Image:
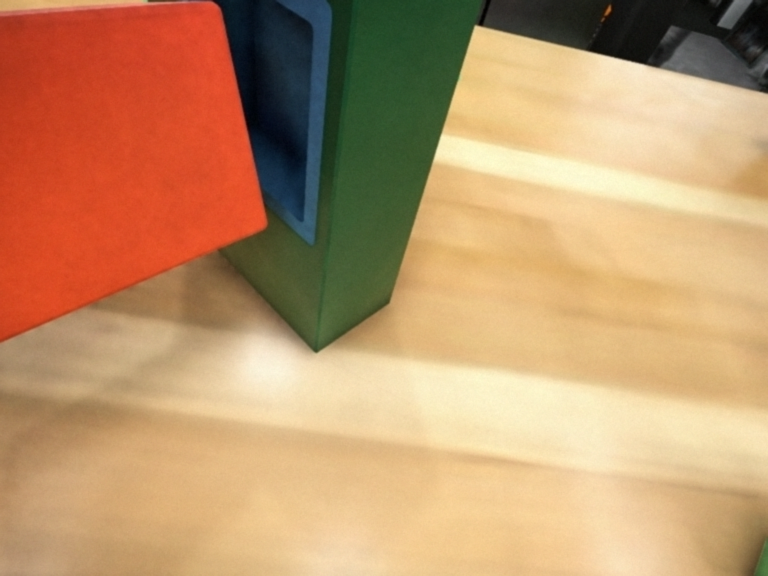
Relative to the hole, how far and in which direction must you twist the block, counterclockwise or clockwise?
Twist it 19° clockwise.
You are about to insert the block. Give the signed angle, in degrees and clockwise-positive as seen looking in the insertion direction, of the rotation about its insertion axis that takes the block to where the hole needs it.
+19°
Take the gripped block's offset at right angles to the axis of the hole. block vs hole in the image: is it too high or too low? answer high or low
low
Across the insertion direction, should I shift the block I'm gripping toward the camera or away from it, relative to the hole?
I should shift it toward the camera.
